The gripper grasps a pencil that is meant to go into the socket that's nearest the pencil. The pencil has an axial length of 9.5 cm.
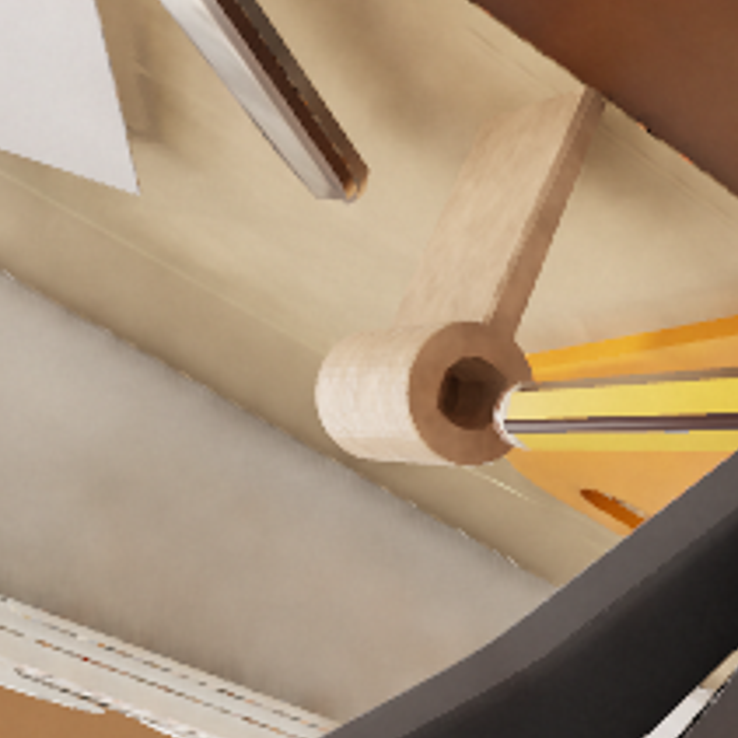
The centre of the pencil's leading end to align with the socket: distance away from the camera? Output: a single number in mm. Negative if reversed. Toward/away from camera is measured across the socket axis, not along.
-0.7
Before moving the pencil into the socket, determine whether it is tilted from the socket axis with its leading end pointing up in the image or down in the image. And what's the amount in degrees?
1 degree down
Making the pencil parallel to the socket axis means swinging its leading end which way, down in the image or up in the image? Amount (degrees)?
1 degree up
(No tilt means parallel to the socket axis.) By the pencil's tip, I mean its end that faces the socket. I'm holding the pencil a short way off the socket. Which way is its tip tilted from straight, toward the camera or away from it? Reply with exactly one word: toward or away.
away
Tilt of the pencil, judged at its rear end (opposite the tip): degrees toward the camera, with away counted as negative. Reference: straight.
4°
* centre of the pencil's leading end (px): [518, 416]
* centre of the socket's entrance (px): [472, 393]
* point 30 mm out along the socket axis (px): [628, 392]
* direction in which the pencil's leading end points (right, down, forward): [-0.46, -0.02, 0.89]
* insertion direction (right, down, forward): [-0.52, -0.04, 0.85]
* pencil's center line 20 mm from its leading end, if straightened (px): [625, 418]
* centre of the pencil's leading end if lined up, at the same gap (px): [511, 393]
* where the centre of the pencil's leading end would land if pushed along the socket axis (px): [478, 415]
